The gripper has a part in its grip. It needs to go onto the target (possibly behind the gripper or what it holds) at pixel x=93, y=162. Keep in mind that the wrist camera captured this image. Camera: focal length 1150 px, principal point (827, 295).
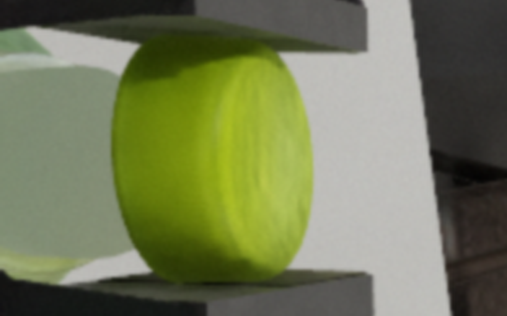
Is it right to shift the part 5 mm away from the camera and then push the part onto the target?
Not yet. Swing the part's back end 27 degrees towards the camera, pivoting on its leading end. Then make that move, and push it straight on.
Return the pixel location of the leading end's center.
(177, 160)
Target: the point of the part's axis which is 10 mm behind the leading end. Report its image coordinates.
(260, 161)
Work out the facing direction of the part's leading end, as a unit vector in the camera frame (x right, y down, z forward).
[-1.00, 0.01, -0.08]
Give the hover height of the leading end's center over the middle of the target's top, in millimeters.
22 mm
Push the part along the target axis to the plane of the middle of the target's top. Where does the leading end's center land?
(59, 163)
